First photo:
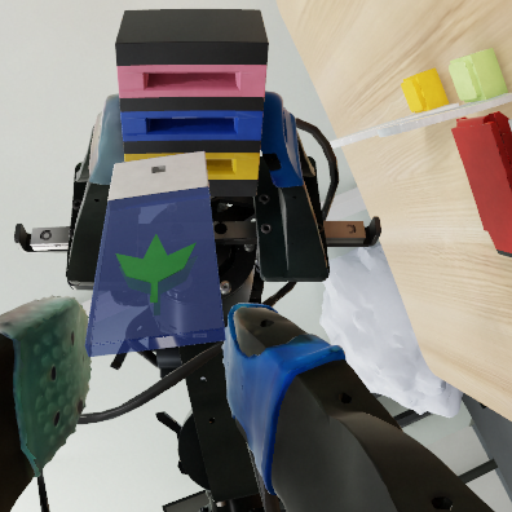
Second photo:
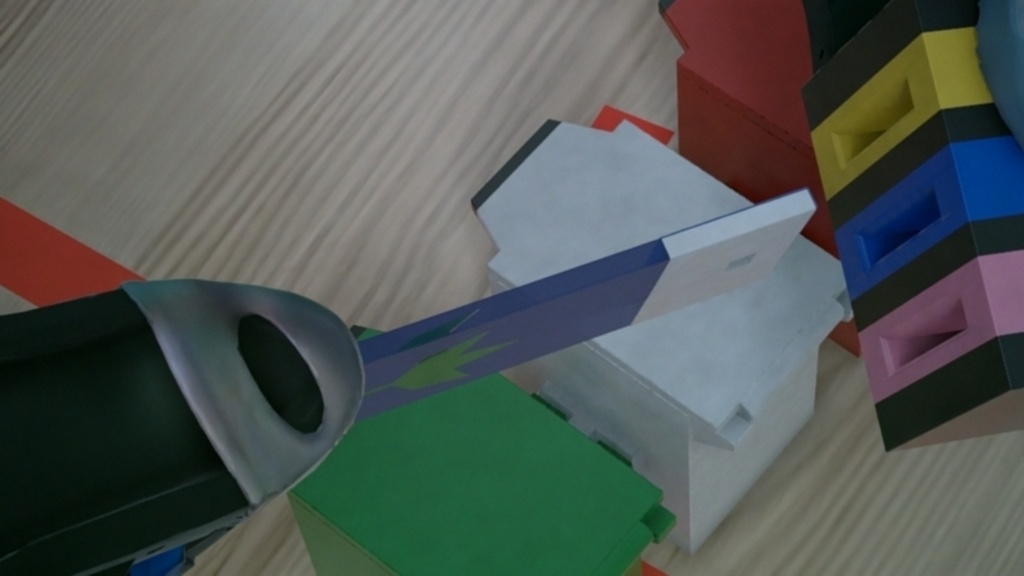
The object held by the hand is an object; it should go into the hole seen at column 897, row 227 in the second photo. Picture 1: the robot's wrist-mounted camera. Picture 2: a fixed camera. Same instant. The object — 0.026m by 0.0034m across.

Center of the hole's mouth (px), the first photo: (192, 125)
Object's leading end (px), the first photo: (160, 161)
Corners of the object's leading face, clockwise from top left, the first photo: (114, 163), (204, 150), (206, 161), (116, 173)
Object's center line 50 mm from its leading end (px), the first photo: (156, 261)
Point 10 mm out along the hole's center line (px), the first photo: (191, 142)
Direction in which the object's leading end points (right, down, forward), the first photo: [-0.08, -0.64, 0.77]
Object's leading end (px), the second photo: (787, 233)
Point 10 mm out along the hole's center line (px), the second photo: (833, 236)
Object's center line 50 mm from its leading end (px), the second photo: (454, 349)
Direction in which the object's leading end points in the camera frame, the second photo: [0.91, -0.31, 0.28]
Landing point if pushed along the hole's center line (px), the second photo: (923, 214)
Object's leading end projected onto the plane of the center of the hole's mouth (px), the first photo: (163, 123)
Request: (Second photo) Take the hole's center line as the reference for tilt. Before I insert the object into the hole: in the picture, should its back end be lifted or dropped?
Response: Lifted
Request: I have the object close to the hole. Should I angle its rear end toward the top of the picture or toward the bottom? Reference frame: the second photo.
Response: Top
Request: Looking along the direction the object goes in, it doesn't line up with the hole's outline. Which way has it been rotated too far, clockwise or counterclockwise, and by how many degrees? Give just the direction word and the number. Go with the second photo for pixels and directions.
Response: counterclockwise 7.1
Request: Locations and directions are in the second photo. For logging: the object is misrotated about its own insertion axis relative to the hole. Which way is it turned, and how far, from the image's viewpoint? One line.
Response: counterclockwise 7.1 degrees
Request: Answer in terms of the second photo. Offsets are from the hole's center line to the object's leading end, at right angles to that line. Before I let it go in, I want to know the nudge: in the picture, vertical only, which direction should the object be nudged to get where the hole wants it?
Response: Down
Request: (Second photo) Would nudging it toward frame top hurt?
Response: Yes
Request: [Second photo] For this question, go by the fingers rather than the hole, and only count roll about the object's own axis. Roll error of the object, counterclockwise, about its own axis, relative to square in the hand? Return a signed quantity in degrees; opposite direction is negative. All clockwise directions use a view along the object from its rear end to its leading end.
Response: 7.3
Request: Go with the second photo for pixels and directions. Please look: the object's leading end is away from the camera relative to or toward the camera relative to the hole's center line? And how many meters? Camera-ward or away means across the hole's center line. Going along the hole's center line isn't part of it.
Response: Toward, 0.0089 m
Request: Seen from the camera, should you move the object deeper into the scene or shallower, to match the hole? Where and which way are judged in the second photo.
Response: Deeper
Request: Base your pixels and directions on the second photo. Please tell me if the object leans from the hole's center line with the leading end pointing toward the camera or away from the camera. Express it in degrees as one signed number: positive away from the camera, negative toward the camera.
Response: 0.2
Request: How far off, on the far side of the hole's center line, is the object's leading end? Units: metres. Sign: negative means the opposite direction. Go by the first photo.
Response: -0.0001
